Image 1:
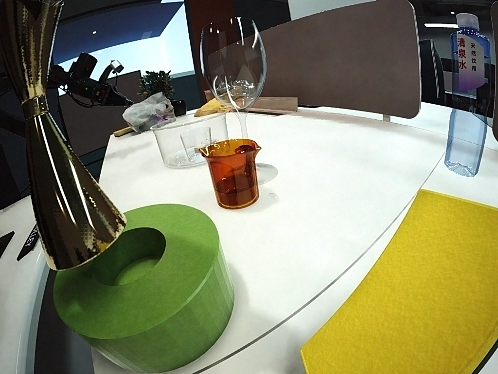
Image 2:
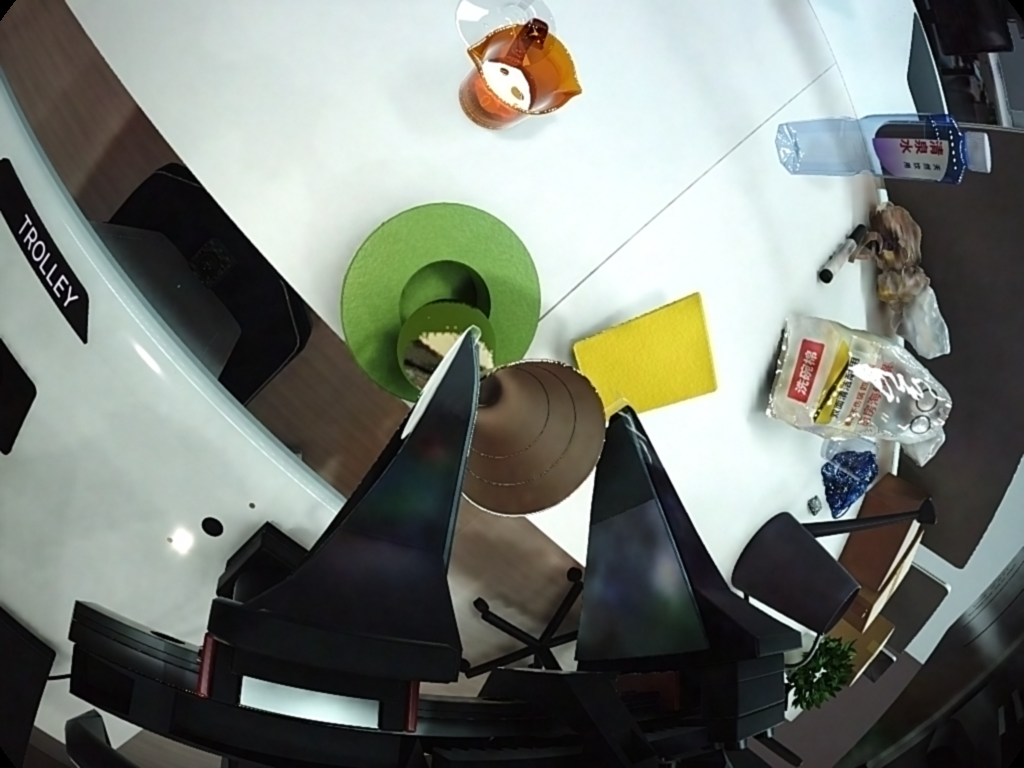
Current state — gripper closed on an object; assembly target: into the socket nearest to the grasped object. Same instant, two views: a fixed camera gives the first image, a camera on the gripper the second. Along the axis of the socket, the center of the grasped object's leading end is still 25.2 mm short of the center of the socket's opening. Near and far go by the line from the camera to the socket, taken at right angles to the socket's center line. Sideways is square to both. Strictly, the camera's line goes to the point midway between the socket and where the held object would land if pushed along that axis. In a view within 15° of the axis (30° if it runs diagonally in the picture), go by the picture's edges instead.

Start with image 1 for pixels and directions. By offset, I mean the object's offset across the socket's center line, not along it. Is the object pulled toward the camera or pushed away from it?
pulled
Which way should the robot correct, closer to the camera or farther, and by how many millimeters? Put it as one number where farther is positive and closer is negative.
+5.8 mm
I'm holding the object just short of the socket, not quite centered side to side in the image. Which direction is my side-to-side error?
Leftward.
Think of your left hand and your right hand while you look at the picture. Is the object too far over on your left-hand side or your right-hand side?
It's too far over on the left-hand side.
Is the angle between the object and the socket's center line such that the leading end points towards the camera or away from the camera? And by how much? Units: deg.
Towards, 4°
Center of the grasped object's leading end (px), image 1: (85, 238)
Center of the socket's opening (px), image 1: (126, 253)
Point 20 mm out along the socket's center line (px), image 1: (112, 227)
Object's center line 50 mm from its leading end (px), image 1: (46, 149)
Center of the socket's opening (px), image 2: (445, 307)
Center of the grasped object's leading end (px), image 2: (447, 348)
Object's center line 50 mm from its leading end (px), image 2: (467, 372)
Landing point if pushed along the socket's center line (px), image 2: (437, 338)
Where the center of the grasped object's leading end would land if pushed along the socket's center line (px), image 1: (106, 272)
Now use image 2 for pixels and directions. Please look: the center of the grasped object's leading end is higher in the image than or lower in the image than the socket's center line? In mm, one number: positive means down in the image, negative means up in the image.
17.6
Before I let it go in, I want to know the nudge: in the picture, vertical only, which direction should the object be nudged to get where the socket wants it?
Up
